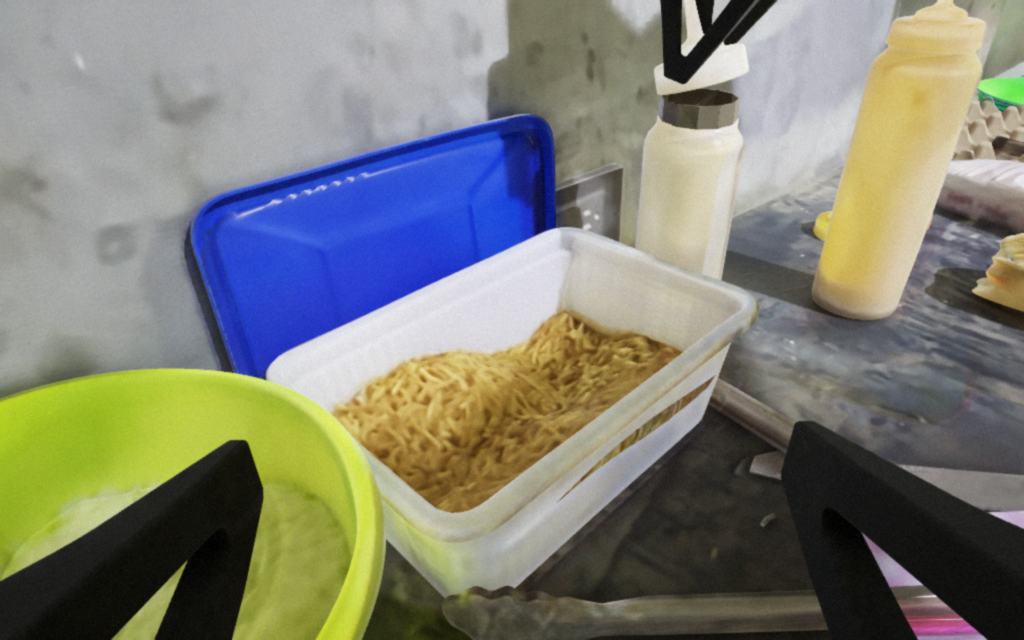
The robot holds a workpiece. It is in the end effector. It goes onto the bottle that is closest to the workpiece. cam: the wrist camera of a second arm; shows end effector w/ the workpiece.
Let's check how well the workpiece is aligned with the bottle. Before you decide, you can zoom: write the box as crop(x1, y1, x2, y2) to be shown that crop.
crop(620, 0, 780, 160)
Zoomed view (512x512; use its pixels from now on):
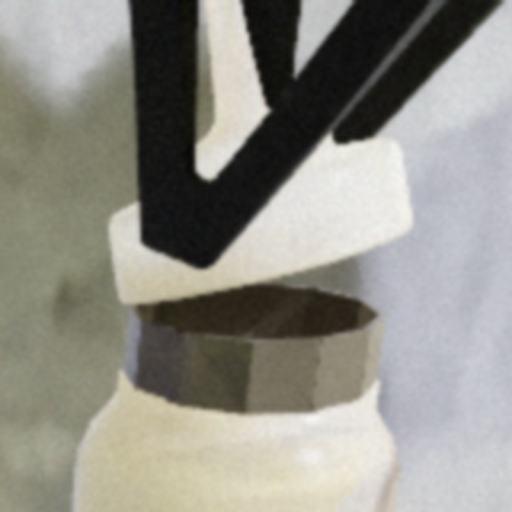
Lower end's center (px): [263, 267]
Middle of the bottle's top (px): [255, 309]
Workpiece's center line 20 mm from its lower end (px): [247, 162]
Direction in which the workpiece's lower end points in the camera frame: [0.27, 0.89, 0.36]
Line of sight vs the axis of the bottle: 77°
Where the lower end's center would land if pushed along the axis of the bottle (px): [258, 309]
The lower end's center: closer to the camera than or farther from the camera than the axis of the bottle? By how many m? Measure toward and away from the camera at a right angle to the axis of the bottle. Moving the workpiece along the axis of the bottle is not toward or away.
Hard to tell from this view: probably between 0.0080 m closer and 0.0040 m farther. I'd look again from closer, or from another side.
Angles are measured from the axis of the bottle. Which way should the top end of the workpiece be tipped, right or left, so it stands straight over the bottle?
It should be tipped right.
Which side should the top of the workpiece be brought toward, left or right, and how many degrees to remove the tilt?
Right, 16°
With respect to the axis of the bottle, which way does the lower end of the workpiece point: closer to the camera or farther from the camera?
Closer
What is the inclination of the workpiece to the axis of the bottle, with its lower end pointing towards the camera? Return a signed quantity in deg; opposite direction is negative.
+6
